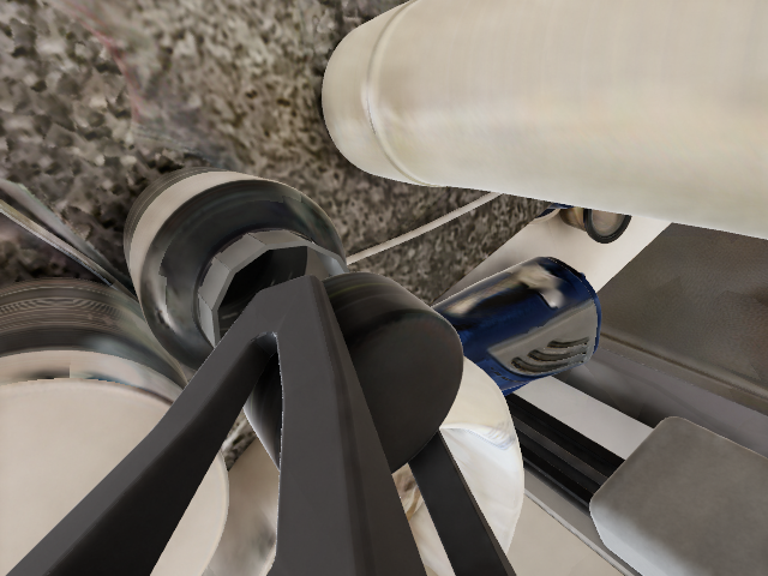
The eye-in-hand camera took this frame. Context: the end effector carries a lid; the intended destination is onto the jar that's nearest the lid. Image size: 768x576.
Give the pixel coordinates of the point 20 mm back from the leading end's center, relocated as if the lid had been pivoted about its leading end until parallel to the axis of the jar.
[375, 395]

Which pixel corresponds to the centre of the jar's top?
[291, 316]

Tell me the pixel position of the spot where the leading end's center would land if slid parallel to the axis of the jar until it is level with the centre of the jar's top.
[303, 332]

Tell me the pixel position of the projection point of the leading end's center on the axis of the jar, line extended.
[321, 342]

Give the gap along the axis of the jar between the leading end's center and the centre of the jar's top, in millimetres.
20.0 mm

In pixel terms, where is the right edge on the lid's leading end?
[413, 336]

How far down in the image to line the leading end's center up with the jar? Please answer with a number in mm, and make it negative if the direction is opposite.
-5.0

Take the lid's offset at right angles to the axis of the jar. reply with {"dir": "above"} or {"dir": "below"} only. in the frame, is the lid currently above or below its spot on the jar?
{"dir": "below"}

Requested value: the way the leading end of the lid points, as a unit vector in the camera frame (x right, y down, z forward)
[-0.55, -0.44, 0.71]

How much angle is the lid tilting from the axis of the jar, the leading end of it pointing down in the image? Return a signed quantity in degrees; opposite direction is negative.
-12

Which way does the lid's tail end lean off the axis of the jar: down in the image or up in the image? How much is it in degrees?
down, 12°

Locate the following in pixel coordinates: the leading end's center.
[334, 359]

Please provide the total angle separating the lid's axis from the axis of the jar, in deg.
13°
